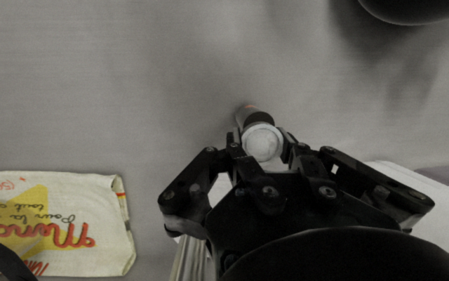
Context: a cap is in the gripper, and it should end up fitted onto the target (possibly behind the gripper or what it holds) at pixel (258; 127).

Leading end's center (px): (258, 141)
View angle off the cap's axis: 20°
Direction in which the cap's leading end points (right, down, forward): [0.02, -0.27, 0.96]
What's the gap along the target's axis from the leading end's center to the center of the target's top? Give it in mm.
Unclear at this size: roughly 29 to 50 mm. A closer look would help.
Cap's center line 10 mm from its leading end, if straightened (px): (261, 145)
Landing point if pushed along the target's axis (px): (250, 130)
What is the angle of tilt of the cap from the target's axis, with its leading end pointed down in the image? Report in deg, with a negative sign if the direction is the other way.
3
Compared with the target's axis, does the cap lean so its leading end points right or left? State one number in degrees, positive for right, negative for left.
3
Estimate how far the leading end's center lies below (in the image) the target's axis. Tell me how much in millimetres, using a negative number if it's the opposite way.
3.0
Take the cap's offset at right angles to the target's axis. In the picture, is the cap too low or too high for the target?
It's too low in the picture.
